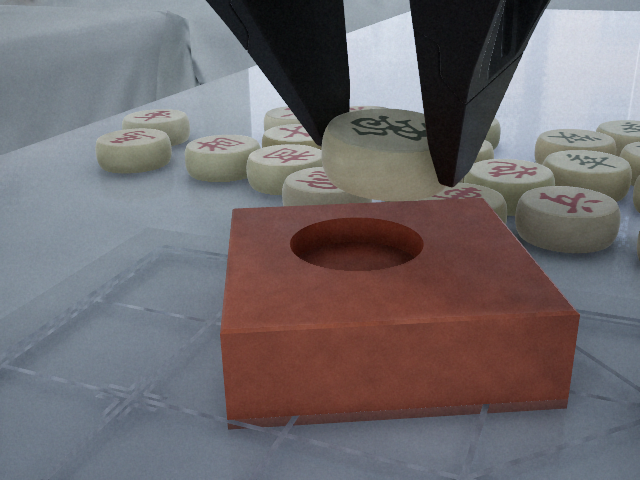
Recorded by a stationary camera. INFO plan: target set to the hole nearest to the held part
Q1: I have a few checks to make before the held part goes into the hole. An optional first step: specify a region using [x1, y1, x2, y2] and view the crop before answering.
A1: [190, 0, 570, 380]
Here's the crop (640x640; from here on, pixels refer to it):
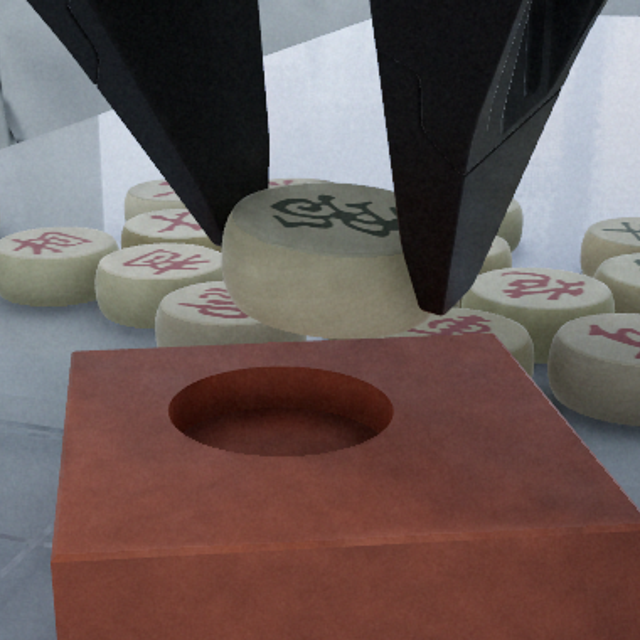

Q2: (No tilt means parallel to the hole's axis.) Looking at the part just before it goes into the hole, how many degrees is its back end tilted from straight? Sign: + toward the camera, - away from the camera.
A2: +5°

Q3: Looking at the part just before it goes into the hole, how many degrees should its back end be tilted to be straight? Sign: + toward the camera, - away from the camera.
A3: -5°

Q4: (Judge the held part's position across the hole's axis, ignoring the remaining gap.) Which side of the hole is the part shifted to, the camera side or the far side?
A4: The far side, 4.6 mm.

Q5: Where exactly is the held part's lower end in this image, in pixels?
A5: (332, 294)

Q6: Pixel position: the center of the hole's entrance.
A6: (280, 407)

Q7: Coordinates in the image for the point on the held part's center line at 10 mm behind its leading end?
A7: (337, 236)

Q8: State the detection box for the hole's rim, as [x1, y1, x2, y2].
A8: [168, 366, 393, 456]

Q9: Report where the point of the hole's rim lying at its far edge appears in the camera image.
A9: (282, 366)

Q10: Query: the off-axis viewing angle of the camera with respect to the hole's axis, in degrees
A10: 66°

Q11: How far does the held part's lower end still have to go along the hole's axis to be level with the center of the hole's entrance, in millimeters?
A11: 18.3 mm

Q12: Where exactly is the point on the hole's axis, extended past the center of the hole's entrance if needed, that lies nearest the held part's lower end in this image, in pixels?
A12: (280, 302)

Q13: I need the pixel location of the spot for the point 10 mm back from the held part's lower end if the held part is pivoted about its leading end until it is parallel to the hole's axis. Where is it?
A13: (333, 234)

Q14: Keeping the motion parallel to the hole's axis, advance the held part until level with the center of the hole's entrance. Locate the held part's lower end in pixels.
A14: (330, 397)
